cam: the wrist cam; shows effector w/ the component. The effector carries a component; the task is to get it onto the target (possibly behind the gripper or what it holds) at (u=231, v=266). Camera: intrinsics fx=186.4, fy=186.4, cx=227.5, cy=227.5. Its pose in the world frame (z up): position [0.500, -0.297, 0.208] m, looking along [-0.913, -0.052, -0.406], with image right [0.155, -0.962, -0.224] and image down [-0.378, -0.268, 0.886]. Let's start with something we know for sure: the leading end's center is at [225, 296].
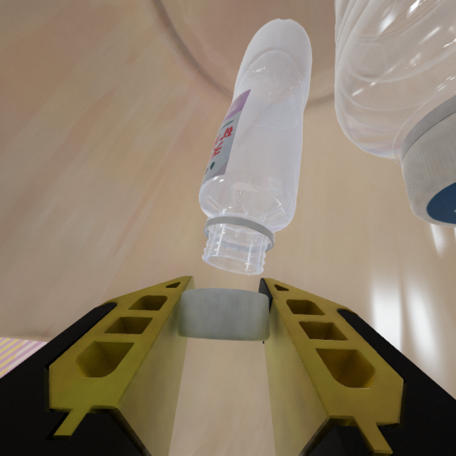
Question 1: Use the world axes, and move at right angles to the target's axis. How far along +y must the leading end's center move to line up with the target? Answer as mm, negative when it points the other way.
0
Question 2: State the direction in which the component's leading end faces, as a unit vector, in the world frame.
[-0.10, 0.17, -0.98]
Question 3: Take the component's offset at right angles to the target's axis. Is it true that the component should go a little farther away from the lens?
Yes
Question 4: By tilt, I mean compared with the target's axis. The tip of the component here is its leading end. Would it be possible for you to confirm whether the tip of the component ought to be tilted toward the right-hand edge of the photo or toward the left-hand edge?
It ought to be tilted toward the right-hand edge.
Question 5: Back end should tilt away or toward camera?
away
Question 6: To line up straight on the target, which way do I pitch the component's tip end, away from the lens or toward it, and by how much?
Toward the lens, 5°
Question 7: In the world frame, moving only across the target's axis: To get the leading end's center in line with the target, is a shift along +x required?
No
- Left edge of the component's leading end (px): [182, 294]
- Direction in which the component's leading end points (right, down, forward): [0.04, -0.87, 0.48]
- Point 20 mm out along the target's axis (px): [221, 313]
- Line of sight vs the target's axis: 77 degrees
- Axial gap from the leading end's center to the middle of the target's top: 14 mm
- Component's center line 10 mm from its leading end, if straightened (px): [219, 323]
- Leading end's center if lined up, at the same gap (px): [224, 297]
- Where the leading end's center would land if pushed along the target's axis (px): [232, 264]
